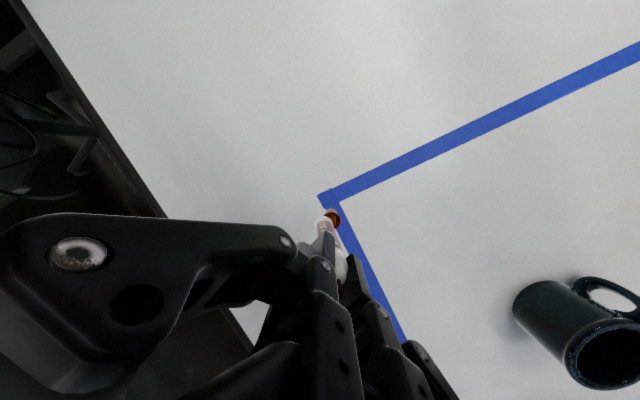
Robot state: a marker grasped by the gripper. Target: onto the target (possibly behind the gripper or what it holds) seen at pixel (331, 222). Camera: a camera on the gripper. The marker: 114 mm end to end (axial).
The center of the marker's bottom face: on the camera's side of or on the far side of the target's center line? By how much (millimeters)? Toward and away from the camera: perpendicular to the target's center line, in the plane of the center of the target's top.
Far side, 0.6 mm
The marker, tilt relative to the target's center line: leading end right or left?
Left
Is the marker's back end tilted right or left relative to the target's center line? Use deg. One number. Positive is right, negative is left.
5
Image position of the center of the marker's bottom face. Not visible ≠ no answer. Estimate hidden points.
[323, 225]
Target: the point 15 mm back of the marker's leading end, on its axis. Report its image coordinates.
[324, 229]
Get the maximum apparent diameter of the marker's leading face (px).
18 px
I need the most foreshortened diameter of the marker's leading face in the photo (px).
18 px
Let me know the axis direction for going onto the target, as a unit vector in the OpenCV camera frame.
[0.05, -0.22, 0.97]
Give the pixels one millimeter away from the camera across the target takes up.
1.0
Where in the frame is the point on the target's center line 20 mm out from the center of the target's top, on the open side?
[331, 230]
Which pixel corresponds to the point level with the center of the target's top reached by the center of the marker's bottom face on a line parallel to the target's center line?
[323, 222]
